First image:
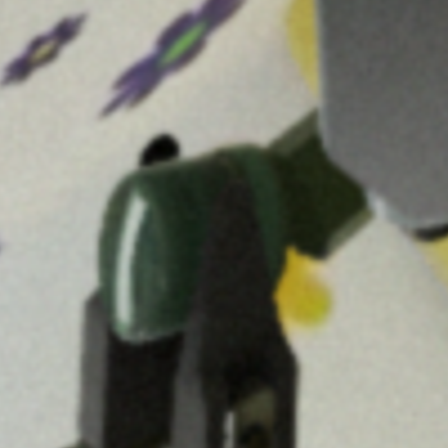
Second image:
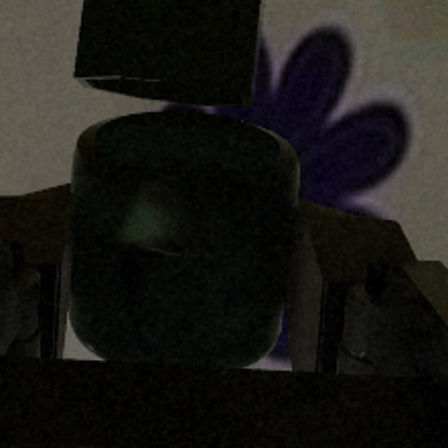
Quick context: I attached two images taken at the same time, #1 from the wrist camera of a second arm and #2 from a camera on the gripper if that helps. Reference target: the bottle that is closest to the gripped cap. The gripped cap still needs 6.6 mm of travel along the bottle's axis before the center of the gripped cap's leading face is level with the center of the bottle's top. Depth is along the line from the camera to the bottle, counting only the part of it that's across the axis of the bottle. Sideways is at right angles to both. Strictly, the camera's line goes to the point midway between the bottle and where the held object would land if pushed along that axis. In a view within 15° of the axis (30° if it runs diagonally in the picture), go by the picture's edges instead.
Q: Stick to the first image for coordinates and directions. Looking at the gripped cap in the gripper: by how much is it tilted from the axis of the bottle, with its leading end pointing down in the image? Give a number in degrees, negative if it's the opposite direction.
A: 22

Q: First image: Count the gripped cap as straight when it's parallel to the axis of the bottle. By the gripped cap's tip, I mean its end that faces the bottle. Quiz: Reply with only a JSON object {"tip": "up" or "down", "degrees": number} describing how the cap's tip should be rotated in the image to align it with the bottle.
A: {"tip": "up", "degrees": 22}

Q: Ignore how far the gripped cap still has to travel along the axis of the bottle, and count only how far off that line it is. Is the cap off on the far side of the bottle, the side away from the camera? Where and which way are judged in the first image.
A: Yes

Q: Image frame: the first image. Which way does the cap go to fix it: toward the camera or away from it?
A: Toward the camera, 4 mm.

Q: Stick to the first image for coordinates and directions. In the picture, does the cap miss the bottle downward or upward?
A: It misses upward in the picture.

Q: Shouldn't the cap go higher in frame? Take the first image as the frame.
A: No
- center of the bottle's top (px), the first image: (291, 205)
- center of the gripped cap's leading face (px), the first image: (256, 223)
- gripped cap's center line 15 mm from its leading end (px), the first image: (191, 239)
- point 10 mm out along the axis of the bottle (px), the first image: (252, 237)
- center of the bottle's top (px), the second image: (165, 92)
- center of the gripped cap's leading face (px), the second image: (188, 141)
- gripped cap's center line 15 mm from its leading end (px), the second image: (180, 241)
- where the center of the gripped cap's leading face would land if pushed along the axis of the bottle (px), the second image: (193, 95)
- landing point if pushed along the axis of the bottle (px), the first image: (281, 202)

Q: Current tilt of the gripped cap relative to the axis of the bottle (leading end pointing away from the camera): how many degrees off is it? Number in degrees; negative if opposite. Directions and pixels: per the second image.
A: -25
